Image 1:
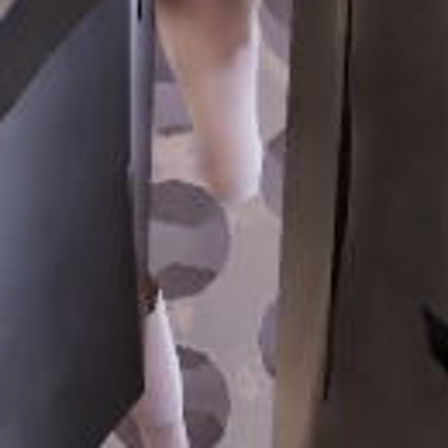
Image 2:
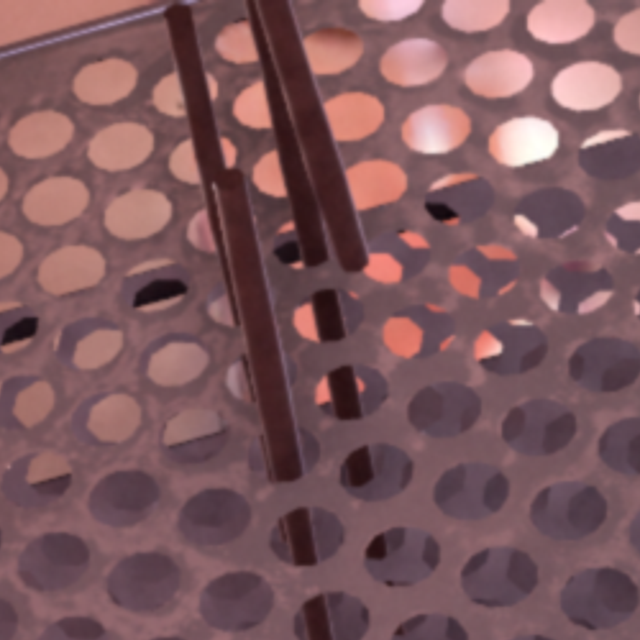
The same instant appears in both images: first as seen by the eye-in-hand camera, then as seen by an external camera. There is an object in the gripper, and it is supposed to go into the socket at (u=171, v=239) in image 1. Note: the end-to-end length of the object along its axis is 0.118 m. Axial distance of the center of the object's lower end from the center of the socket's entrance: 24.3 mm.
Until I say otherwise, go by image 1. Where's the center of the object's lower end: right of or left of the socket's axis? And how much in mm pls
right, 4.3 mm
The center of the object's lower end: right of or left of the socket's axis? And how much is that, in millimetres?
right, 4.3 mm
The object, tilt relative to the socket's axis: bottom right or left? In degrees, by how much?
0 degrees
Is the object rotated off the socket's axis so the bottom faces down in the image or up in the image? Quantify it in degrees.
up, 5 degrees
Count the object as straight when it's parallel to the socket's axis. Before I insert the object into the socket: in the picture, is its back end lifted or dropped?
Dropped
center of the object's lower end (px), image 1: (233, 177)
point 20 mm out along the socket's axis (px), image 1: (163, 192)
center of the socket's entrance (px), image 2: (352, 392)
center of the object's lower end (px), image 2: (354, 260)
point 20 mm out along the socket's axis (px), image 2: (328, 271)
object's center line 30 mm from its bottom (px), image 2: (295, 68)
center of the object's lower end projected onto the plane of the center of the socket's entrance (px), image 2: (382, 409)
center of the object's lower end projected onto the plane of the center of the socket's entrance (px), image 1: (236, 236)
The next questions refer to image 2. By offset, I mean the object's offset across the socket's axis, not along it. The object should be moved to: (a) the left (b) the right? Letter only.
a
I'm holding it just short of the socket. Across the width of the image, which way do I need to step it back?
To the left.
